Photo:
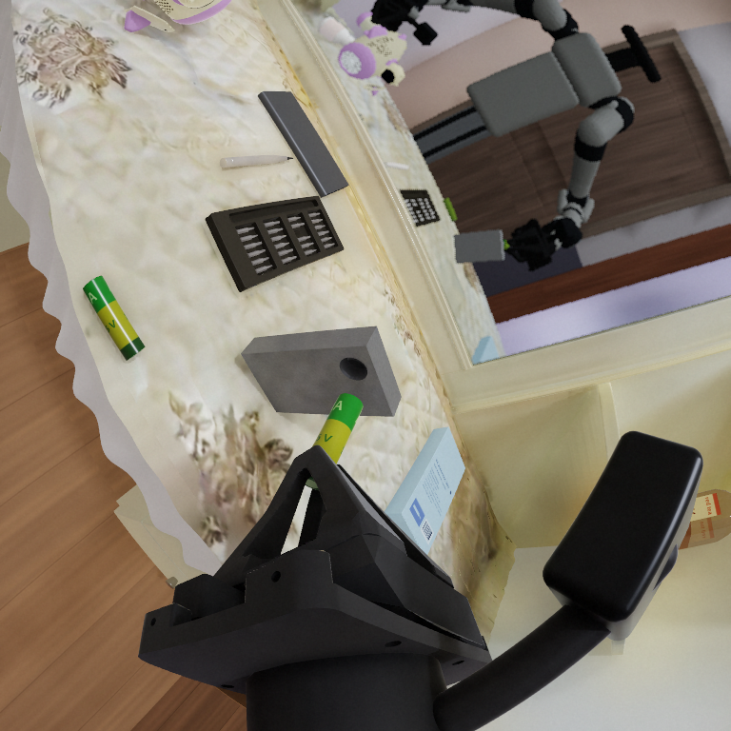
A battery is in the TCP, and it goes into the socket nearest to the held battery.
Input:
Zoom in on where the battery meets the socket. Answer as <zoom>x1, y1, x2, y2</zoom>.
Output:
<zoom>320, 350, 460, 490</zoom>
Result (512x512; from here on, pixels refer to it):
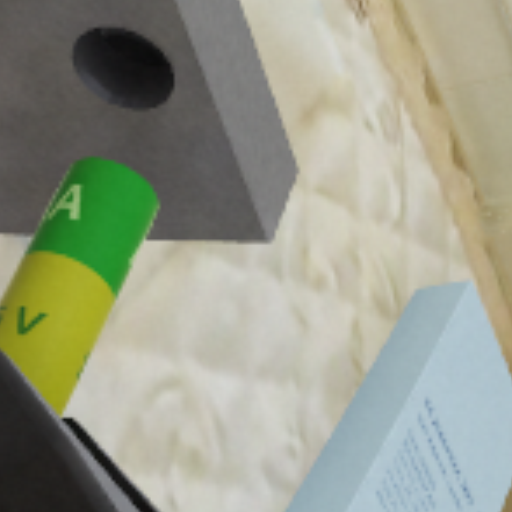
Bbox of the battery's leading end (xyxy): [70, 150, 162, 215]
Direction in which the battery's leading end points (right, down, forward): [0.35, -0.69, 0.64]
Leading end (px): (116, 183)
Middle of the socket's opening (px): (122, 69)
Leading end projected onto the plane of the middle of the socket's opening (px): (167, 79)

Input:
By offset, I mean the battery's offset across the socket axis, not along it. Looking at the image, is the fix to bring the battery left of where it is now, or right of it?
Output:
The fix is to bring it left.

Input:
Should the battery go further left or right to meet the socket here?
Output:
left
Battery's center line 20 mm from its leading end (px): (61, 294)

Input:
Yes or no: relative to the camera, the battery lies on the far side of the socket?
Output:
No

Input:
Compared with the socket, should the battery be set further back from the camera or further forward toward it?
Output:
Further back
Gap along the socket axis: 22.6 mm
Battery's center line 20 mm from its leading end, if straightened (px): (64, 289)
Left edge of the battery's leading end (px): (72, 161)
